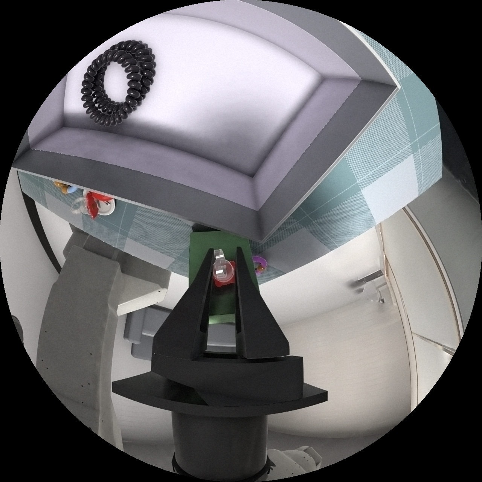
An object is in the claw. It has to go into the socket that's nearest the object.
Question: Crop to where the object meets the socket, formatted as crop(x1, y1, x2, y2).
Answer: crop(170, 220, 270, 320)
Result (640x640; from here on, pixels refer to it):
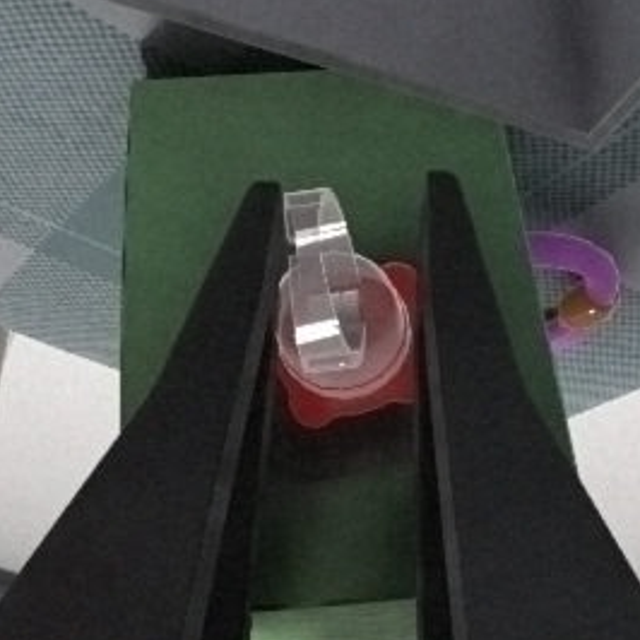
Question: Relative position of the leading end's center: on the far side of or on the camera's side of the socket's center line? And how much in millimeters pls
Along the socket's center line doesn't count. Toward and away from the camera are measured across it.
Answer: 0.2 mm to the far side
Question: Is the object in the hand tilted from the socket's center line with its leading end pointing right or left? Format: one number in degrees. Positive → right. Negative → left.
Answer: +9
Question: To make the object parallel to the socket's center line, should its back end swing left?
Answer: No
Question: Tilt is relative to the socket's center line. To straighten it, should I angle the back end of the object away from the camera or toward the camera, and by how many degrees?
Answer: Away from the camera, 9 degrees
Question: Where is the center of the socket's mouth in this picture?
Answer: x=352, y=359
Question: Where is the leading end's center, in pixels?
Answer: x=350, y=343
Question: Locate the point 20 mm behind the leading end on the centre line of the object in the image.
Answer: x=324, y=286
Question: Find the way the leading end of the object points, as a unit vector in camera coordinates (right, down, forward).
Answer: [0.06, 0.49, 0.87]
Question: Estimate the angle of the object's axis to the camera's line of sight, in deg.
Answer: 20
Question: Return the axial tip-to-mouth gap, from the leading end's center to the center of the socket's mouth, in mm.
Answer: 4.2
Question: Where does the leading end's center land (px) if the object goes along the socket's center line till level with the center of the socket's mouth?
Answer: x=349, y=357
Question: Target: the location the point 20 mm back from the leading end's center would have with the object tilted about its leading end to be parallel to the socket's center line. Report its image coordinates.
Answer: x=352, y=263
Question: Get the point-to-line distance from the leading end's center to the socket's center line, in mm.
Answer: 0.5
